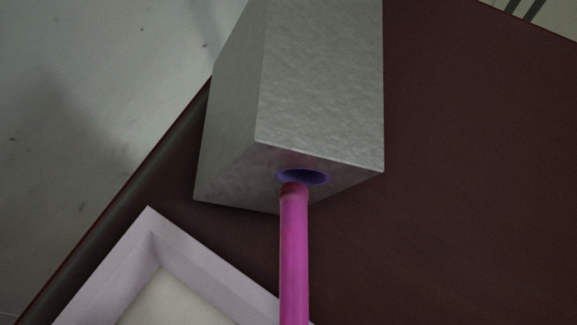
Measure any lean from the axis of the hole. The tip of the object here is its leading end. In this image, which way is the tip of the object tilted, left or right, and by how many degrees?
Left, 4 degrees

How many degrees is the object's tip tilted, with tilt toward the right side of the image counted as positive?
-4°

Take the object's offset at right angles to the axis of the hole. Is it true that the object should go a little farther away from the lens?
Yes

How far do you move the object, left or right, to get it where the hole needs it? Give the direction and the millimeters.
2.3 mm right

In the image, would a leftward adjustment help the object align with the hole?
No
